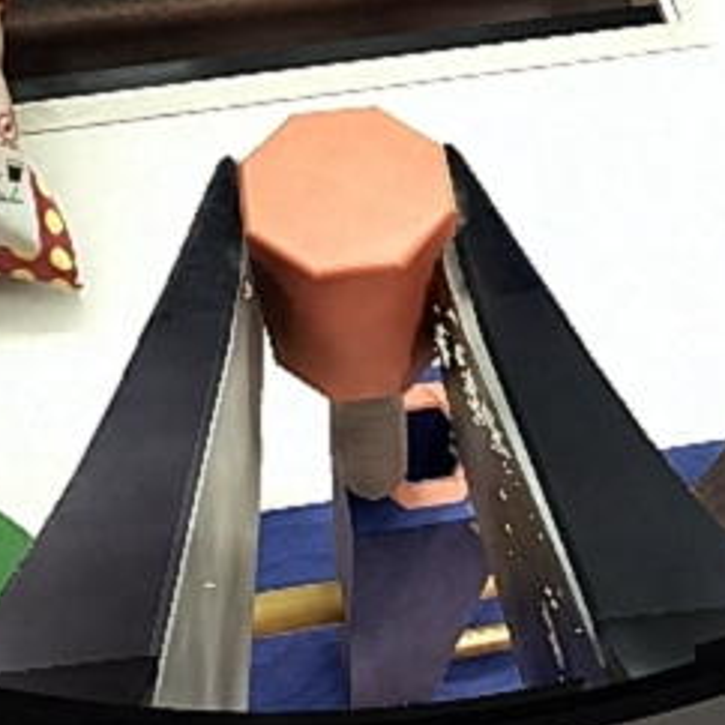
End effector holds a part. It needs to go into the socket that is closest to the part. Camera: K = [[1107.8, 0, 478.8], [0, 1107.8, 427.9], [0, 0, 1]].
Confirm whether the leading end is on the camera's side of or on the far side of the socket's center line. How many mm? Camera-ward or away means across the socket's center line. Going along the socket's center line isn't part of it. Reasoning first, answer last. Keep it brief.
Leading end at x=374, y=479, socket at x=423, y=443
Gap along the axis ≈ 0.7 mm
Pushed straight in, it lands at x=374, y=481
Its miss has a component of 43.2 px towards the camera
Scale that way ≈ 6.13 px/mm
Offset = 43.2 / 6.13 = 7.0 mm
Final answer: camera's side, 7.0 mm

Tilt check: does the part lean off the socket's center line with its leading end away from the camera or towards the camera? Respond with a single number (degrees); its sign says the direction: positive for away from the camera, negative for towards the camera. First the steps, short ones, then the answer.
Leading end at x=374, y=479
50 mm back along its center line: x=356, y=298
If it were straight, that would be at x=384, y=327
The difference has a component of 26.5 px away from the camera
At about 8.08 px/mm, that's 26.5 / 8.08 = 3.3 mm
Its tail end leans asin(3.3 / 50) = 4° that way, so its leading end points towards the camera
Final answer: -4

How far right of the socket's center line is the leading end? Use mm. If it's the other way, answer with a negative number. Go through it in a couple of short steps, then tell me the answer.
Leading end at x=374, y=479, socket at x=423, y=443
Gap along the axis ≈ 0.7 mm
Pushed straight in, it lands at x=374, y=481
Its miss has a component of 44.2 px left
Scale that way ≈ 6.55 px/mm
Offset = 44.2 / 6.55 = 6.7 mm
Final answer: -6.7

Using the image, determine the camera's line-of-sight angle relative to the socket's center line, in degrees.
22°

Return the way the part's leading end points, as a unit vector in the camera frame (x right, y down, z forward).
[-0.05, 0.44, 0.90]

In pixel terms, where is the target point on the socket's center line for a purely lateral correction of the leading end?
x=423, y=442
